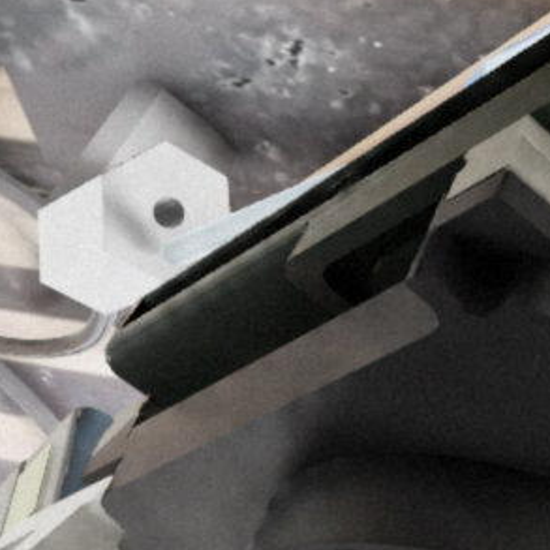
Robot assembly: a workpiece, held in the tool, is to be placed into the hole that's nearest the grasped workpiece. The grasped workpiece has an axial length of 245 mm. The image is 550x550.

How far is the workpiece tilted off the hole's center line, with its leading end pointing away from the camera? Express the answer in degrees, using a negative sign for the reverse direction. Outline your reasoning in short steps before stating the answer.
If it were straight, the workpiece would be seen about 26° from end-on
It's seen about 27° from end-on
Its rear end leans 27 - 26 = 1° farther from the camera, so its leading end points closer to the camera
So: -1

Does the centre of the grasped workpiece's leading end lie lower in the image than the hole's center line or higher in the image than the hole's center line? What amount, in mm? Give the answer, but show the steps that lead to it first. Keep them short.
Leading end at (173, 253), hole at (169, 212)
Gap along the axis ≈ 6.2 mm
Pushed straight in, it lands at (163, 257)
Its miss has a component of 38.6 px down in the image
Scale that way ≈ 3.77 px/mm
Offset = 38.6 / 3.77 = 10.2 mm
So: 10.2 mm lower

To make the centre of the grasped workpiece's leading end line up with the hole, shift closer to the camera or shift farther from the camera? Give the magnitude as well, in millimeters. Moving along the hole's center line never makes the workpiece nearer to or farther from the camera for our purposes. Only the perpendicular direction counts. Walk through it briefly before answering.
Leading end at (173, 253), hole at (169, 212)
Gap along the axis ≈ 6.2 mm
Pushed straight in, it lands at (163, 257)
Its miss has a component of 24.5 px closer to the camera
Scale that way ≈ 3.61 px/mm
Offset = 24.5 / 3.61 = 6.8 mm
So: 6.8 mm farther

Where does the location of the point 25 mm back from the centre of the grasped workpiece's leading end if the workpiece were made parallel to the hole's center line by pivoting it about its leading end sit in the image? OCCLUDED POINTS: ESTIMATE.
(217, 234)
